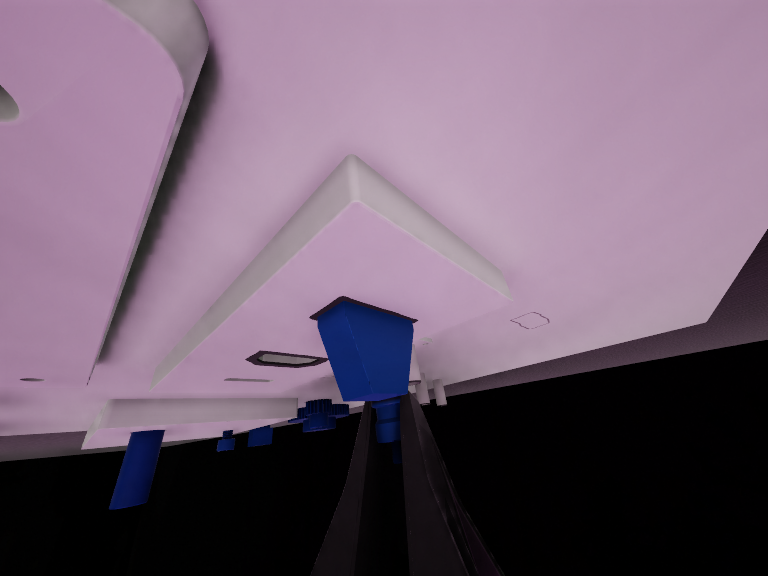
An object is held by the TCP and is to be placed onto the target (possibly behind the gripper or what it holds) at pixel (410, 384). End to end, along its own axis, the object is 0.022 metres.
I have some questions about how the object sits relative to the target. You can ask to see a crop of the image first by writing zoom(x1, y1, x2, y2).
zoom(320, 370, 450, 500)
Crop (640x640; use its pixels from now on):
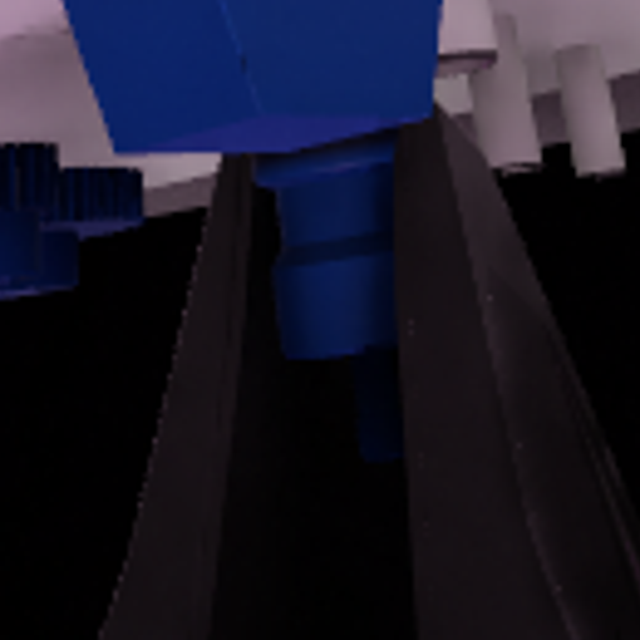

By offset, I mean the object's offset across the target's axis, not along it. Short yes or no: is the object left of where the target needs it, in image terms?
Yes

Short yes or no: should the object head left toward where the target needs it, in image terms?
No

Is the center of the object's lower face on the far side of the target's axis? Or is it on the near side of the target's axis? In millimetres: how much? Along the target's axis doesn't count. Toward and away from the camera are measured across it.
Hard to tell from this view: somewhere between 9.0 mm to the near side and 2.0 mm to the far side. I'd look again from closer, or from another side.

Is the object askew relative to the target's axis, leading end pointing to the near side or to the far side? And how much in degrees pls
near side, 4°

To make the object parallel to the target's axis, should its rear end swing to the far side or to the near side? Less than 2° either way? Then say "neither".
near side
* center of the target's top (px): (446, 69)
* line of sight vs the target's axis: 82°
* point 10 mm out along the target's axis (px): (469, 209)
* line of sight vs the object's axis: 87°
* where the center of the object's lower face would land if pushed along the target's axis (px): (331, 84)
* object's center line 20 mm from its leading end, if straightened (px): (374, 433)
